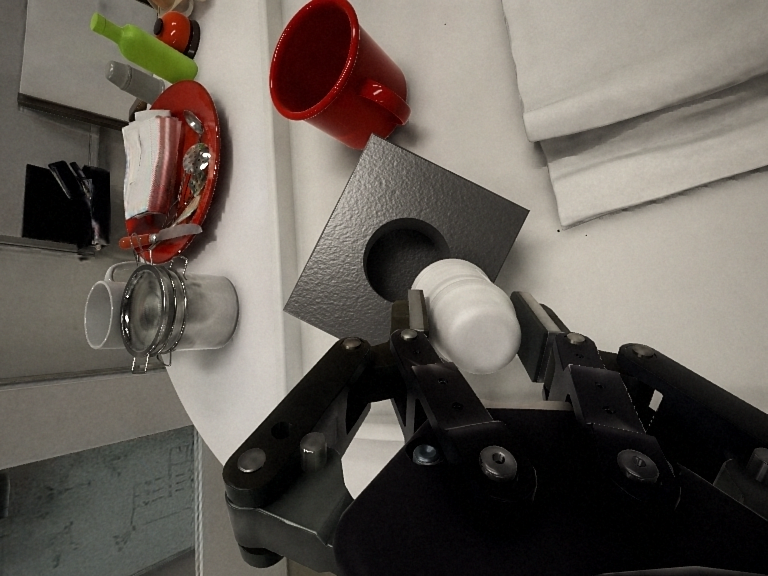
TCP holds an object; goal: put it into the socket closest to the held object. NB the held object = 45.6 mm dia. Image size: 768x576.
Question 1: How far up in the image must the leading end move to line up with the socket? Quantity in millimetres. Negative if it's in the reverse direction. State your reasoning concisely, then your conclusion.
Leading end at [451, 300], socket at [407, 261]
Gap along the axis ≈ 9.1 mm
Pushed straight in, it lands at [448, 300]
Its miss has a component of 38.8 px down in the image
Scale that way ≈ 1.76 px/mm
Offset = 38.8 / 1.76 = 22.0 mm
Answer: 22.0
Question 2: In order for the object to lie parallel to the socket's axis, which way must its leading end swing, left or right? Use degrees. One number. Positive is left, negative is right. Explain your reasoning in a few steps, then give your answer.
Leading end at [451, 300]
50 mm back along its center line: [470, 324]
If it were straight, that would be at [472, 302]
The difference has a component of 1.3 px left
At about 2.44 px/mm, that's 1.3 / 2.44 = 0.5 mm
Its tail end leans asin(0.5 / 50) = 1° that way, so its leading end points right
Answer: 1
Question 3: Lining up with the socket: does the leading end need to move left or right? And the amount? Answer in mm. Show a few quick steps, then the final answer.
Leading end at [451, 300], socket at [407, 261]
Gap along the axis ≈ 9.1 mm
Pushed straight in, it lands at [448, 300]
Its miss has a component of 41.3 px right
Scale that way ≈ 1.76 px/mm
Offset = 41.3 / 1.76 = 23.5 mm
Answer: 23.5 mm left
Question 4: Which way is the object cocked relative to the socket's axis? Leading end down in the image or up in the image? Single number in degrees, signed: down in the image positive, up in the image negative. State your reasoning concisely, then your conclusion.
Leading end at [451, 300]
50 mm back along its center line: [470, 324]
If it were straight, that would be at [472, 302]
The difference has a component of 22.5 px down in the image
At about 2.44 px/mm, that's 22.5 / 2.44 = 9.2 mm
Its tail end leans asin(9.2 / 50) = 11° that way, so its leading end points up in the image
Answer: -11
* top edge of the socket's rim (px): [406, 217]
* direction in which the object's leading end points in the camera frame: [0.02, -0.17, 0.99]
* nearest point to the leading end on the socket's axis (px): [407, 260]
